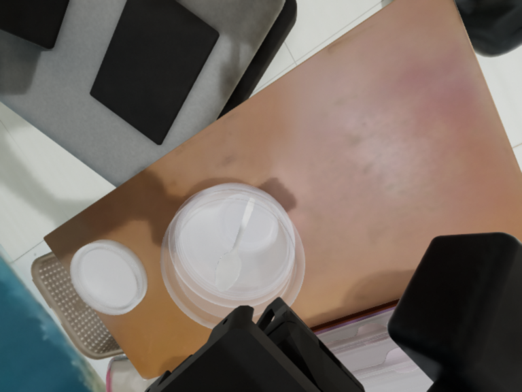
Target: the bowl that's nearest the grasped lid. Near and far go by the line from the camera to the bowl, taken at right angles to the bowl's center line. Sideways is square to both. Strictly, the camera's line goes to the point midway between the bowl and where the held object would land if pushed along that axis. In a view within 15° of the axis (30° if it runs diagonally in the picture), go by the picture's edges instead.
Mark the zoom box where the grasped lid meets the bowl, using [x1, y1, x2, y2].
[100, 100, 380, 380]
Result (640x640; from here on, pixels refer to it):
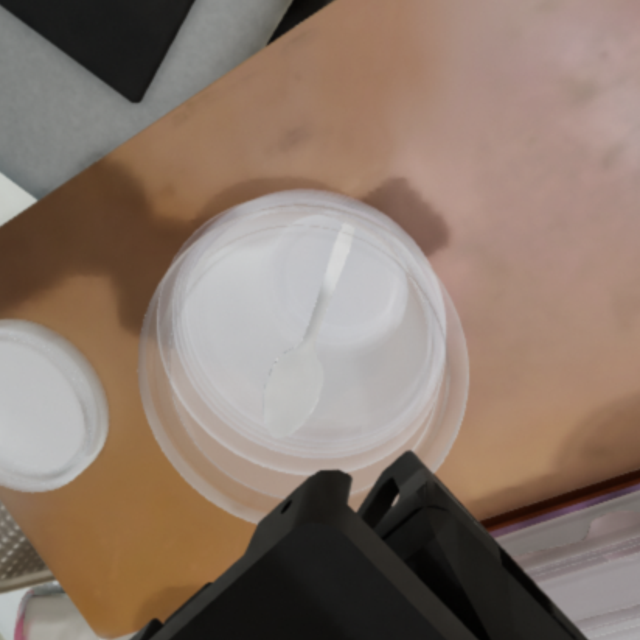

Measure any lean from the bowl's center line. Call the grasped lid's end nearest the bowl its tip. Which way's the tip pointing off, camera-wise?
Away from the camera.

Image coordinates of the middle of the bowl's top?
[293, 346]

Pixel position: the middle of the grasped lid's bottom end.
[303, 366]

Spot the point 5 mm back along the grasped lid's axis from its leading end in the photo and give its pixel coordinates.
[300, 372]

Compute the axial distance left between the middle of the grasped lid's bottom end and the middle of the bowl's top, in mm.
10 mm

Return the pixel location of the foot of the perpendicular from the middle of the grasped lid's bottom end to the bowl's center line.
[285, 358]

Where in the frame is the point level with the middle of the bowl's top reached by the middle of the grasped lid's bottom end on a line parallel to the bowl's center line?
[310, 354]

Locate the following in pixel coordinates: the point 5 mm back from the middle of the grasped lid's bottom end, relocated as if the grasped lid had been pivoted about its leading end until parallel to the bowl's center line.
[299, 373]
